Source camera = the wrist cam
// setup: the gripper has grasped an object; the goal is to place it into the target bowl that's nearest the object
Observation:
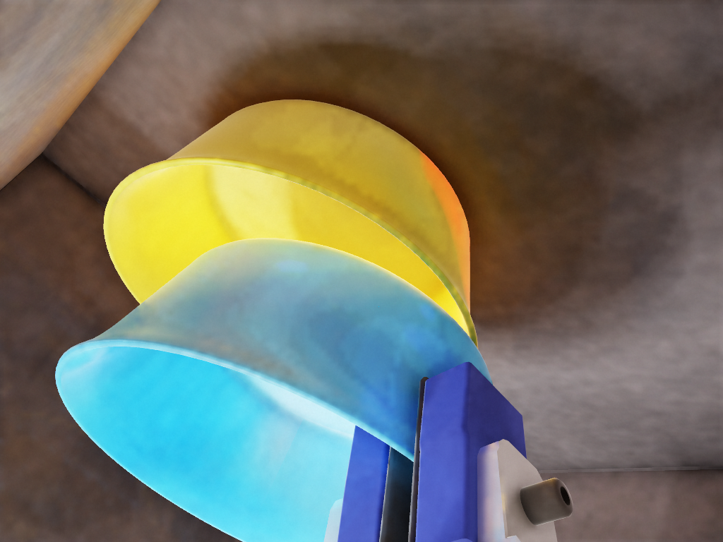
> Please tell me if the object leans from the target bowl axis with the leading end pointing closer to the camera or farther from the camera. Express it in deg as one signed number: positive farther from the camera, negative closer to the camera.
+1.6
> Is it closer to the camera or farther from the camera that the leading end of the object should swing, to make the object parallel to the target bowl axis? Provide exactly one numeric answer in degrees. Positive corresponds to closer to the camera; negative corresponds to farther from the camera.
+1.6
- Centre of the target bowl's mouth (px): [283, 314]
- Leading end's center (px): [334, 351]
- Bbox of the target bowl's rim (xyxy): [110, 164, 469, 412]
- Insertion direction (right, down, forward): [0.30, -0.73, 0.61]
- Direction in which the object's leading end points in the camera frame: [0.34, -0.69, 0.63]
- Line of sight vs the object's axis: 59.1°
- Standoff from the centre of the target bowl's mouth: 5 mm
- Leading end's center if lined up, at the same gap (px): [277, 326]
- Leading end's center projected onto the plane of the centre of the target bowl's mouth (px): [339, 339]
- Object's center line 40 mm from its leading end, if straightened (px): [282, 479]
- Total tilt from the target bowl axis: 3.3°
